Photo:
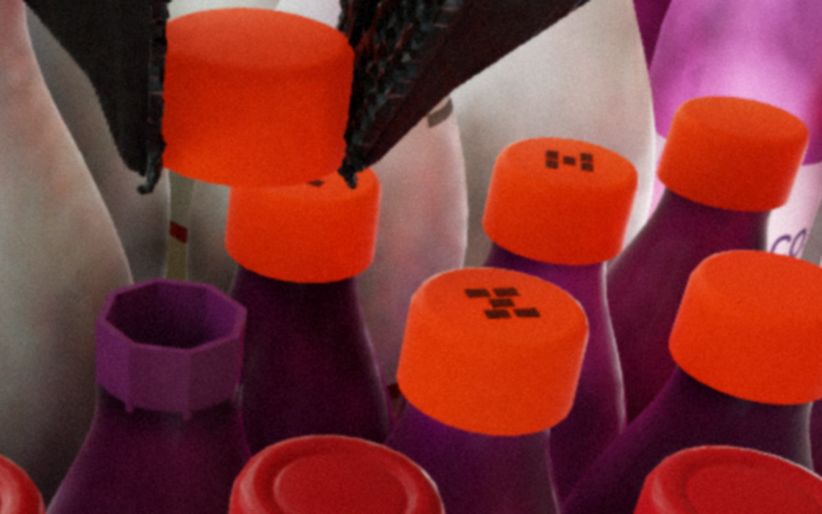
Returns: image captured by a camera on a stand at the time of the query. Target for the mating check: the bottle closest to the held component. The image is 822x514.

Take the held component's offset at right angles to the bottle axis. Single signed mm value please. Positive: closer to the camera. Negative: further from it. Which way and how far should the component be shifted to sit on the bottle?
-1.1

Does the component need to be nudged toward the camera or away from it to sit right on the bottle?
Away from it

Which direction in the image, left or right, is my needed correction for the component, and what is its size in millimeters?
Left, 10.0 mm

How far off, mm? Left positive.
-10.0 mm

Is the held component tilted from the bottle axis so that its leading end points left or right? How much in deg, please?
Right, 0.7 degrees

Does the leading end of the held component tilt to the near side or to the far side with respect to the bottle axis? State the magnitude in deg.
Far side, 0.3 degrees
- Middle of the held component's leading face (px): (246, 144)
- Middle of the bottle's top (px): (172, 314)
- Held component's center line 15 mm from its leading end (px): (252, 42)
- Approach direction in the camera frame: [-0.06, 0.79, 0.61]
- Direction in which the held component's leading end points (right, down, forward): [-0.05, 0.79, 0.61]
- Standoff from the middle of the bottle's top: 29.8 mm
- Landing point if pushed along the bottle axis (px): (233, 321)
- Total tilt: 0.7 degrees
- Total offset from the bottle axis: 10.1 mm
